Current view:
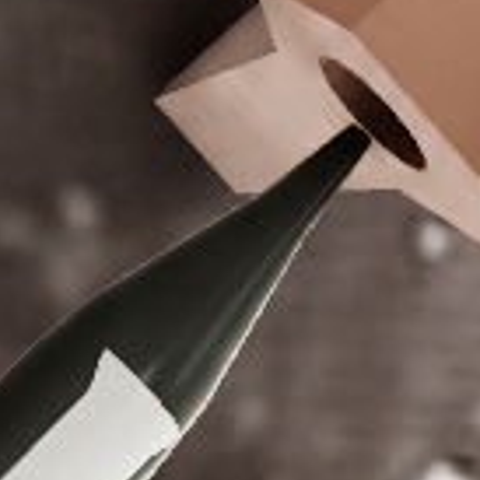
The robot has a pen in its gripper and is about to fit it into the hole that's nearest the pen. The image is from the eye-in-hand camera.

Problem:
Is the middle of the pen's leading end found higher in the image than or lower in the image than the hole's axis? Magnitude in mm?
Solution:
0.4 mm lower
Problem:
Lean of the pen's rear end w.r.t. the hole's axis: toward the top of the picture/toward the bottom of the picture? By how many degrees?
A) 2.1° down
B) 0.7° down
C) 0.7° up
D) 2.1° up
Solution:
A
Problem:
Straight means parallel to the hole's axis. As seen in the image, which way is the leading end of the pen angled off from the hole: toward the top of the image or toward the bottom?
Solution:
top
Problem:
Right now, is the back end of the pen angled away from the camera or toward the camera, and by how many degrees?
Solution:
Toward the camera, 4.8 degrees
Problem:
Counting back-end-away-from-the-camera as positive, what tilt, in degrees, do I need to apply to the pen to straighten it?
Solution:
4.8 degrees
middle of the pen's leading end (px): (361, 133)
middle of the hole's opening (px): (372, 113)
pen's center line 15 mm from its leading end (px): (162, 336)
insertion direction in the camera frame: [0.71, -0.64, 0.29]
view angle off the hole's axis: 77.3°
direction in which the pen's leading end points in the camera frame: [0.67, -0.64, 0.37]
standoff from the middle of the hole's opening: 0.8 mm
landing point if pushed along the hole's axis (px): (371, 124)
